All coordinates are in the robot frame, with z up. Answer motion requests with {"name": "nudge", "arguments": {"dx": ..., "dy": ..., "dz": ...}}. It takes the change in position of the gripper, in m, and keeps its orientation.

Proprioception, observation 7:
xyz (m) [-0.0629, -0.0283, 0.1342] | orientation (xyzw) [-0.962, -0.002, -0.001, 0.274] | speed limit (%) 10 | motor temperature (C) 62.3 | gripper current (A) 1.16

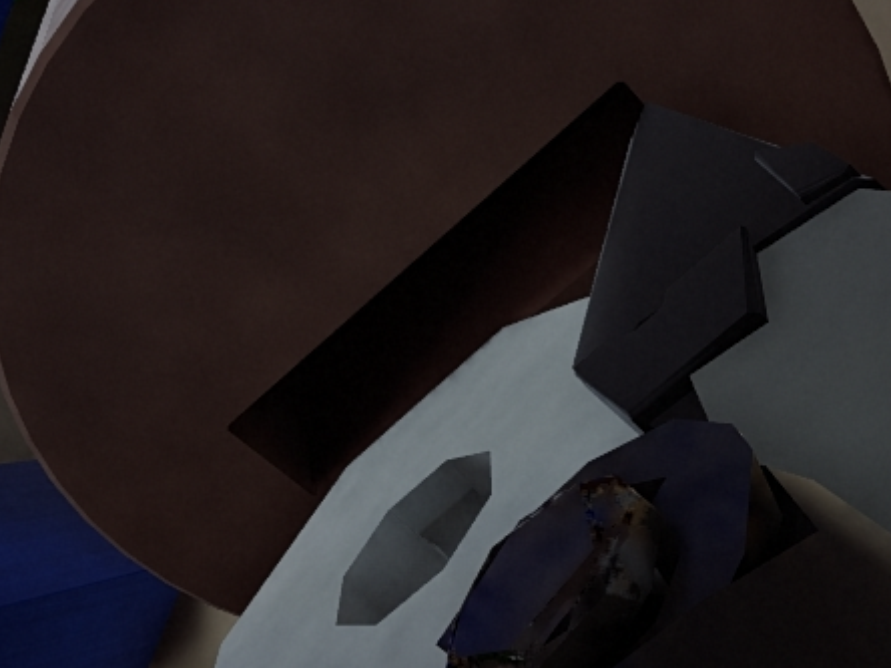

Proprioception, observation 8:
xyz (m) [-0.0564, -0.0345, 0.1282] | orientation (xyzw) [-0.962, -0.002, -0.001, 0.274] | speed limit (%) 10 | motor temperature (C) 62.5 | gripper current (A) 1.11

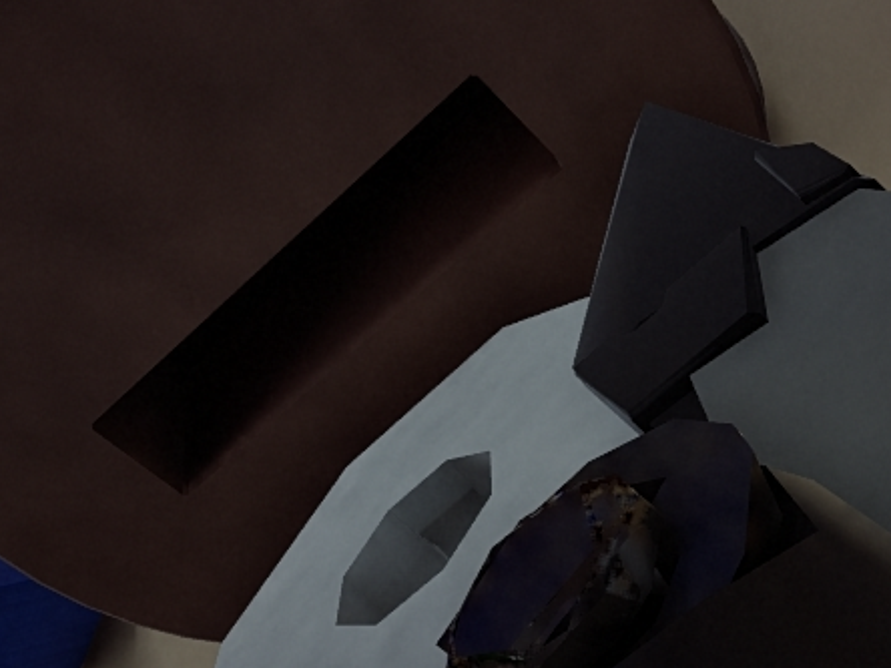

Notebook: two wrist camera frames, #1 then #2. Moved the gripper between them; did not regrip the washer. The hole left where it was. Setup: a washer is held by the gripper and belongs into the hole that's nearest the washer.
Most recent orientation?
[-0.962, -0.002, -0.001, 0.274]
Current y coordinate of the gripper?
-0.0345
